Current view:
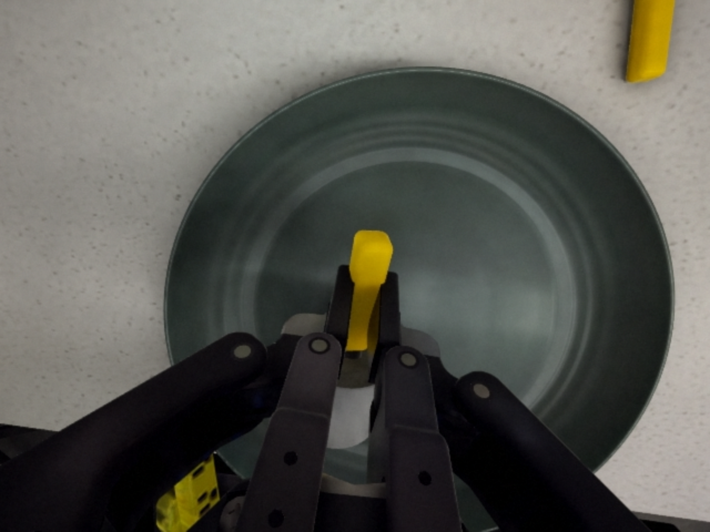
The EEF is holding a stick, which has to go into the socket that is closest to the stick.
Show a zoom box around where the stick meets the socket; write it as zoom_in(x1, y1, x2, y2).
zoom_in(220, 230, 420, 430)
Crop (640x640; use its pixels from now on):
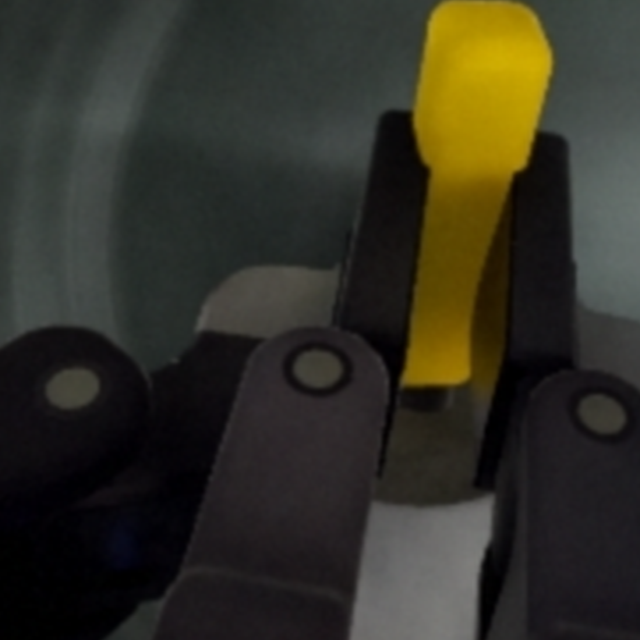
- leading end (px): (423, 358)
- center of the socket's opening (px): (405, 370)
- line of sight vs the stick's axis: 42°
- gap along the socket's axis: 0.76 cm
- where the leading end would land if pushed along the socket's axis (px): (415, 398)
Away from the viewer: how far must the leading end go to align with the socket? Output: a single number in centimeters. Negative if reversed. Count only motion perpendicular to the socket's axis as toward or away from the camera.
0.48
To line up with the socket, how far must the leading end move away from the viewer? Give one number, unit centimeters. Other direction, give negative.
0.48
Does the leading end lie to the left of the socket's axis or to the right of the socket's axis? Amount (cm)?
right, 0.20 cm
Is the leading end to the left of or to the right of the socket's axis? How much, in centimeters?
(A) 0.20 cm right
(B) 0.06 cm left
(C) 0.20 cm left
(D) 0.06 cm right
A
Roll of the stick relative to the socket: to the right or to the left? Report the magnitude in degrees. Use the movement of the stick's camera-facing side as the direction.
right, 14°
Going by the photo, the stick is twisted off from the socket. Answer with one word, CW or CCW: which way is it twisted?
CCW
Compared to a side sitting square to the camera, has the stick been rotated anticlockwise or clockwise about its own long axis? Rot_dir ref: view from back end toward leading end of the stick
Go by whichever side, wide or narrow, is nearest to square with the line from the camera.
anticlockwise
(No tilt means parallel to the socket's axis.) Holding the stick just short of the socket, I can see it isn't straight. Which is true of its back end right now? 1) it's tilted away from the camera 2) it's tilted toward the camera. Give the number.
2
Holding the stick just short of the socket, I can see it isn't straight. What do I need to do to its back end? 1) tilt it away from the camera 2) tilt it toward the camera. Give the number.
1
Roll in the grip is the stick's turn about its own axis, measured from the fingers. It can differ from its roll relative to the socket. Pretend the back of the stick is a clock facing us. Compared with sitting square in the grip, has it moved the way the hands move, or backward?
It has moved backward, 14°.
